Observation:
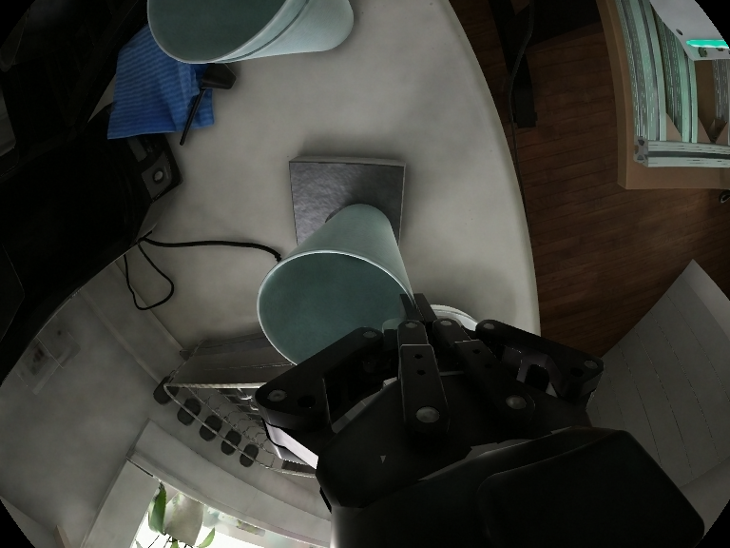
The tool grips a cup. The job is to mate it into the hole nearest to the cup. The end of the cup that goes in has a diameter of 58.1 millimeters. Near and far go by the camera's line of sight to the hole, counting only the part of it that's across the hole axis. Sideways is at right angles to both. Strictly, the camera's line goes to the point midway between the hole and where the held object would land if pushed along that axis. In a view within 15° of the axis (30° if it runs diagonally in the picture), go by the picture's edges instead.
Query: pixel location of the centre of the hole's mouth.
(354,235)
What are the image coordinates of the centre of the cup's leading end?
(361,232)
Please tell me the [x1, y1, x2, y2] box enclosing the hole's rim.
[323, 205, 385, 262]
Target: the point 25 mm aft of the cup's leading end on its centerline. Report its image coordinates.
(358,244)
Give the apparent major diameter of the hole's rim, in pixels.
64
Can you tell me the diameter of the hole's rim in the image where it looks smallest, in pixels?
55
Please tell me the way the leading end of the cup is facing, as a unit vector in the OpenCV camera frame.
[0.10, -0.50, 0.86]
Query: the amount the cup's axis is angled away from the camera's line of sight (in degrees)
23.0
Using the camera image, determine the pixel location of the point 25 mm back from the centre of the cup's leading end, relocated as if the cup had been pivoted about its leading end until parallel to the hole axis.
(355,246)
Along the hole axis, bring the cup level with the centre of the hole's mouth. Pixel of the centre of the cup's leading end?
(362,230)
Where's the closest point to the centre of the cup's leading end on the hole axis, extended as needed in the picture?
(352,237)
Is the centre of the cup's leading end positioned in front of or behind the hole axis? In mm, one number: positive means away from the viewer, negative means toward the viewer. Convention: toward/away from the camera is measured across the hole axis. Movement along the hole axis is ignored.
-8.3
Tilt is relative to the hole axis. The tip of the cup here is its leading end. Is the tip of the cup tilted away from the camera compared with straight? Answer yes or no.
yes
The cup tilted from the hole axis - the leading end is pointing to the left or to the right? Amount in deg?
2.9° left
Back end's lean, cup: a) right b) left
a
